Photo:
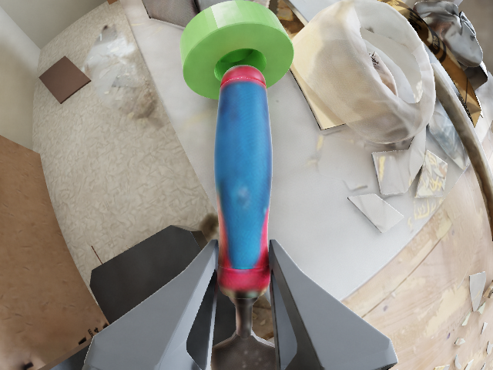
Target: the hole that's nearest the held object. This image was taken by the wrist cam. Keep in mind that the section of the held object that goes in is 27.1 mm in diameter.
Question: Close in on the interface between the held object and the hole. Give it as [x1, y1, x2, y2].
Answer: [110, 0, 380, 270]
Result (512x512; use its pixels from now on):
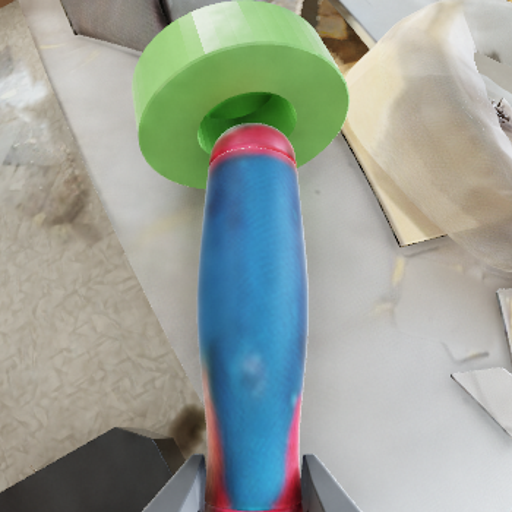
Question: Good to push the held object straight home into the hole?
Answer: No. Tilt the held object's tail end 14° to the right, pivoting on its leading end. Then guide it straight in.
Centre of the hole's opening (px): [247, 128]
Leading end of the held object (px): [252, 141]
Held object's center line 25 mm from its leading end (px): [252, 210]
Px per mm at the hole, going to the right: 3.1
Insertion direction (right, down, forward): [-0.25, -0.95, 0.19]
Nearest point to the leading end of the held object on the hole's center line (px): [252, 142]
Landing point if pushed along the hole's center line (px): [247, 128]
